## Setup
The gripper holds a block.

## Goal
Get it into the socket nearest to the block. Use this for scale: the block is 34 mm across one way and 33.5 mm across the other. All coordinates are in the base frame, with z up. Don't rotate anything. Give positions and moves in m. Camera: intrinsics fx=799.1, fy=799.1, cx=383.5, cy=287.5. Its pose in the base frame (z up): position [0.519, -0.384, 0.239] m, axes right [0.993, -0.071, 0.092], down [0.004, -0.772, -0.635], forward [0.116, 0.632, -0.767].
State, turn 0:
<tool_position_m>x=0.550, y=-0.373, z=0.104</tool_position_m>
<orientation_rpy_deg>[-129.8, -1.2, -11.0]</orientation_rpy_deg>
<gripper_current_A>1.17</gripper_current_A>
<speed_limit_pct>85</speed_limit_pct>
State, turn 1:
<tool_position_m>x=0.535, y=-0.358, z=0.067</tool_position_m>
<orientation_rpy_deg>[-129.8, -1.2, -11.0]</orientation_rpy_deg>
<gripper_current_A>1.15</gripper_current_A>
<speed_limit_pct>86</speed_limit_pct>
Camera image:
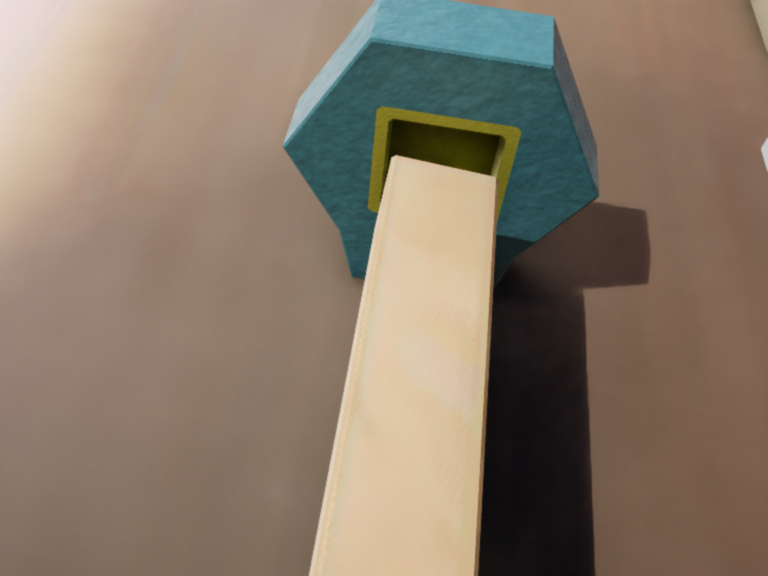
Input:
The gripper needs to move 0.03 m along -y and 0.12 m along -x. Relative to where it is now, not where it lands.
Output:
x=-0.120, y=-0.030, z=0.000
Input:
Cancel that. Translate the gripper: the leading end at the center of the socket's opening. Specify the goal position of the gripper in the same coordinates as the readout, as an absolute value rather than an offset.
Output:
x=0.539, y=-0.343, z=0.067
